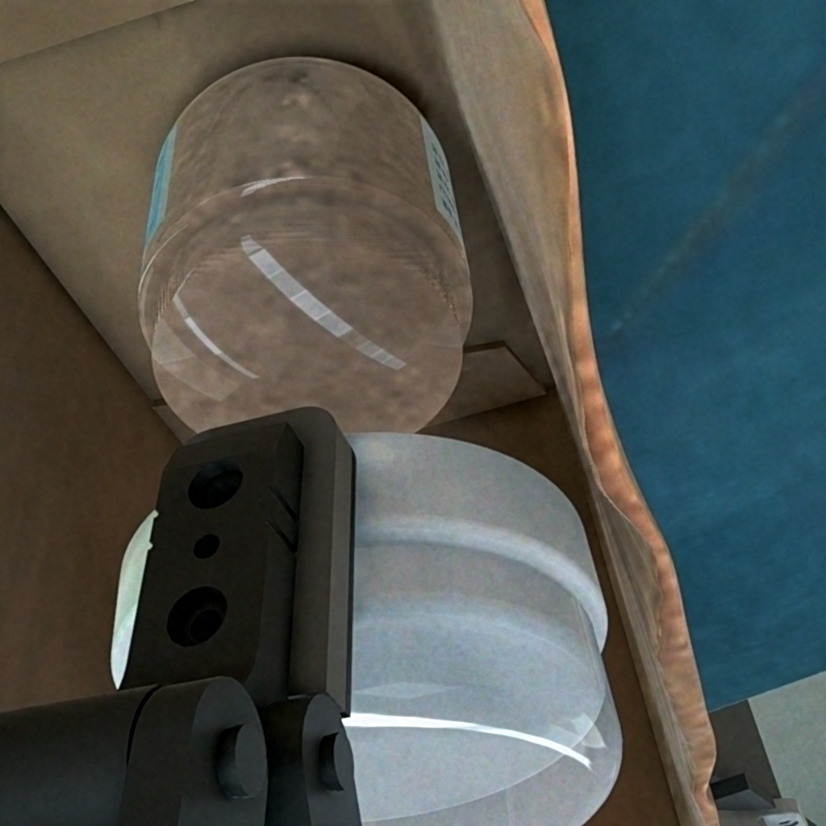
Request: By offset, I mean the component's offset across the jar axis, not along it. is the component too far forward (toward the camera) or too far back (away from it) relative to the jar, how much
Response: too far forward, 7.6 mm
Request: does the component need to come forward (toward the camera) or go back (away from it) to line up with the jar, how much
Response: back, 7.6 mm
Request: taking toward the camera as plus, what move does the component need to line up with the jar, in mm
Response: -7.6 mm
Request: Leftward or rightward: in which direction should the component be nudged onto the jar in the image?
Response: Leftward
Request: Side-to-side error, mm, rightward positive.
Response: 6.8 mm
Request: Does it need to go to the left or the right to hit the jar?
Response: left
